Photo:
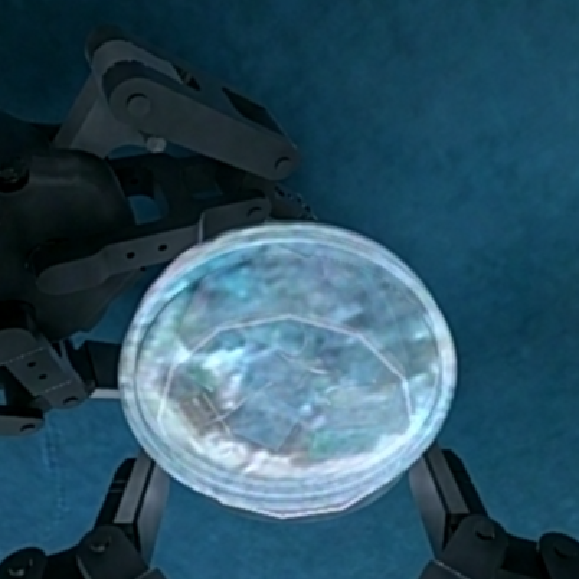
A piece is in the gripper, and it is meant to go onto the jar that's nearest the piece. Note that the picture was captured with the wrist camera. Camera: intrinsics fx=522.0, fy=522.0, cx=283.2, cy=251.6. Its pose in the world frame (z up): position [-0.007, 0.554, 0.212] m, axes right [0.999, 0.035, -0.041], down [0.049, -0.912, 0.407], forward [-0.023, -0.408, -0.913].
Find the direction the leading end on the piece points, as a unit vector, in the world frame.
[-0.06, 0.01, -1.00]

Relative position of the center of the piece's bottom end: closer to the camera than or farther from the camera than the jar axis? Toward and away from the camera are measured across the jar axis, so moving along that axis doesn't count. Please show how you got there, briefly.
Leading end at [287, 367], jar at [286, 426]
Gap along the axis ≈ 8.6 mm
Pushed straight on, it lands at [288, 352]
Its miss has a component of 73.9 px closer to the camera
Scale that way ≈ 2.3 px/mm
Offset = 73.9 / 2.3 = 32.1 mm
Answer: closer

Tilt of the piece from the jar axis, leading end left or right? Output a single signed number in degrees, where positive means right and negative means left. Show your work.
Leading end at [287, 367]
10 mm back along its center line: [288, 388]
If it were straight, that would be at [286, 387]
The difference has a component of 2.1 px right
At about 3.29 px/mm, that's 2.1 / 3.29 = 0.6 mm
Its rear end leans asin(0.6 / 10) = 3° that way, so its leading end points left
Answer: -3

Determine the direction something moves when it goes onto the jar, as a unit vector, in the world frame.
[0.00, 0.00, -1.00]

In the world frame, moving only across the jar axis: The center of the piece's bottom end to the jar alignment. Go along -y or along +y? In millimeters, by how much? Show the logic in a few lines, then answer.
Move right ≈ 0.6 mm, along [1.00, -0.01, 0.00]
Move farther from the camera ≈ 32.1 mm, along [-0.01, -1.00, 0.00]
y: 0.6 × -0.01 + 32.1 × -1.0 = -32.1 mm
Answer: 32.1 mm -y

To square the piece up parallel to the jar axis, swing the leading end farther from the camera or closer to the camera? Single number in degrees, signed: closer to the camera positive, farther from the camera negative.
-1

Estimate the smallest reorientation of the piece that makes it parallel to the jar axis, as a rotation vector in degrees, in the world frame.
[-1, -4, 0]

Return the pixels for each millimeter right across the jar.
2.8

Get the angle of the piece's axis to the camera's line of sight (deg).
37

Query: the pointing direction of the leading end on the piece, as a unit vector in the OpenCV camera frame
[-0.02, -0.42, 0.91]

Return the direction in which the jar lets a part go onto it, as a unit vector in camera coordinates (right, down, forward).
[0.04, -0.41, 0.91]
